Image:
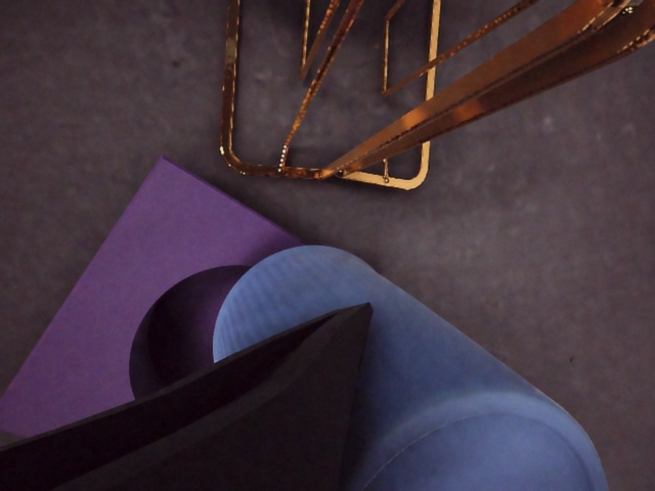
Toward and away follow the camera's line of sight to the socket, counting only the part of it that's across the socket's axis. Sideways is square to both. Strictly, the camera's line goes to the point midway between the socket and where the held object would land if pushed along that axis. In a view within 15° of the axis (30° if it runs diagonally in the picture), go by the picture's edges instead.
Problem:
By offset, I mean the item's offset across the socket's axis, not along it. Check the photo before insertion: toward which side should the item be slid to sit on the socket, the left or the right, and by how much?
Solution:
The left, 34.2 mm
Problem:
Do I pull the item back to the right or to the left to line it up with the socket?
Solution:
left
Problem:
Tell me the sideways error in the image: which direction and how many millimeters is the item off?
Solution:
Right, 34.2 mm
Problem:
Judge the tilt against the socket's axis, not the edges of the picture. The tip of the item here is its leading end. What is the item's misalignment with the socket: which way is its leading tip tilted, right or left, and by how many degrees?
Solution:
Right, 2 degrees
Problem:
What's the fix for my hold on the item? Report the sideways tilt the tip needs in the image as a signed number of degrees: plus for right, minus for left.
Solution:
-2°
